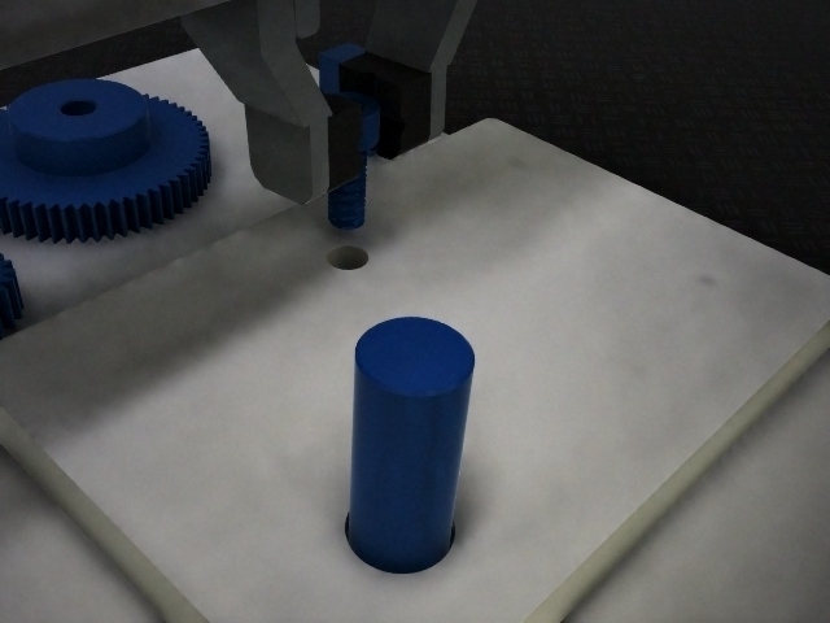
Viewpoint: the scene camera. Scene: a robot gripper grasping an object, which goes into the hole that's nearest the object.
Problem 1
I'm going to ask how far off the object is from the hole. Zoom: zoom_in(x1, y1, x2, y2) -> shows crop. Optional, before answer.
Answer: zoom_in(270, 160, 400, 290)
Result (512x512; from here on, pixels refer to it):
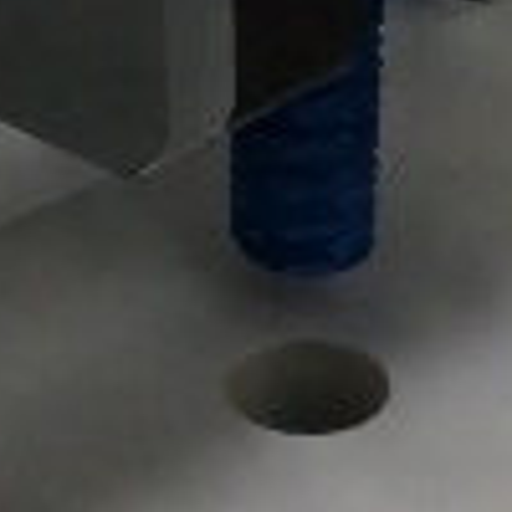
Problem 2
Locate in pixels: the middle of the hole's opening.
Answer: (306, 384)
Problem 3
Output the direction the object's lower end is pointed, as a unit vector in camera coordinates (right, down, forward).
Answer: [-0.06, 0.79, 0.61]
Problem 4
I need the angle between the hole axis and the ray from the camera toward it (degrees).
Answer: 55
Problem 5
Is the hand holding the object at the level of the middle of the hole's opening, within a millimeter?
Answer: No
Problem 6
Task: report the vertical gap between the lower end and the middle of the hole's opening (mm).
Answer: 2.9
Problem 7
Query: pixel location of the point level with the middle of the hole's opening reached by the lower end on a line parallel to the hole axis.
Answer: (301, 281)
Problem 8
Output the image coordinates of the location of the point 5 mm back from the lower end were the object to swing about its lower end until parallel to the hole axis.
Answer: (304, 161)
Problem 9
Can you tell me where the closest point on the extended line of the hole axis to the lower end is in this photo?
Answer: (307, 339)
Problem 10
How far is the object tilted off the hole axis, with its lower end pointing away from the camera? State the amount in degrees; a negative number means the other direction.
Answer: -1
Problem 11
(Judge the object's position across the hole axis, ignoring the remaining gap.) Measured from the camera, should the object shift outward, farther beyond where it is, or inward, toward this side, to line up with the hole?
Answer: Inward
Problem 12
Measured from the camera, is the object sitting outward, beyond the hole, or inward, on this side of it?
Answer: Outward
